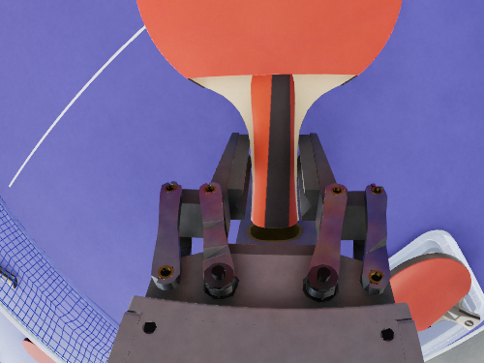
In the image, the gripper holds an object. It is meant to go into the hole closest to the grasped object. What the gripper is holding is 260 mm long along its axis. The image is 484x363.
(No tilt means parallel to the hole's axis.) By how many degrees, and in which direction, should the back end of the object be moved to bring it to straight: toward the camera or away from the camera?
5.8°, away from the camera
